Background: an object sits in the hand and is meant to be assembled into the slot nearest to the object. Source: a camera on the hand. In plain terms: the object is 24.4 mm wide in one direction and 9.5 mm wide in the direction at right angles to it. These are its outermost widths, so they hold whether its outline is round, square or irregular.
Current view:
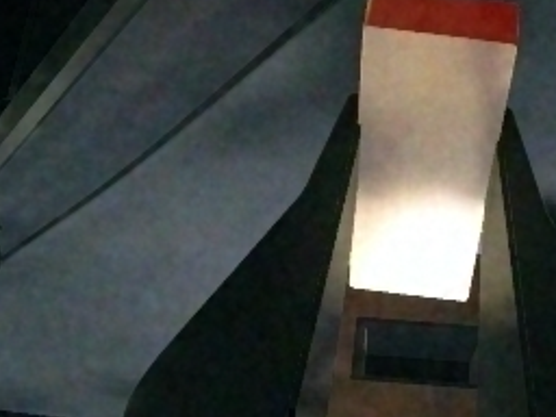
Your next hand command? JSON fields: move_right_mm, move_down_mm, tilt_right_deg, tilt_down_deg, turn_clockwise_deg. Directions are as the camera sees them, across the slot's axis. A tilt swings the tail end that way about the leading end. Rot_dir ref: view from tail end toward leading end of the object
{"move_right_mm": 4.3, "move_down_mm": 10.5, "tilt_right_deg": -1, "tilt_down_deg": 18, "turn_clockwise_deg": -2}

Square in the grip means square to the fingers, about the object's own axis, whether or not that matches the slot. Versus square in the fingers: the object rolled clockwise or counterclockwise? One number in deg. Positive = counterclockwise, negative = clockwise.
-2

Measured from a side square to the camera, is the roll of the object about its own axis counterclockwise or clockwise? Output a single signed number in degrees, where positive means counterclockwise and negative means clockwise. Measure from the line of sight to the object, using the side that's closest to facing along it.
0
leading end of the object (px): [410, 275]
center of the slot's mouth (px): [423, 353]
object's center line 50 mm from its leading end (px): [430, 117]
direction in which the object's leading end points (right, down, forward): [-0.10, 0.68, 0.72]
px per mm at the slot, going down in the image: 4.5
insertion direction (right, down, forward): [-0.09, 0.42, 0.90]

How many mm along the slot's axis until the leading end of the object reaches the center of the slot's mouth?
Unclear when looking along the axis: roughly 22 to 49 mm. A side view would settle it.
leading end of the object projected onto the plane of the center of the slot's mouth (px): [405, 306]
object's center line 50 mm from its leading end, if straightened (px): [422, 197]
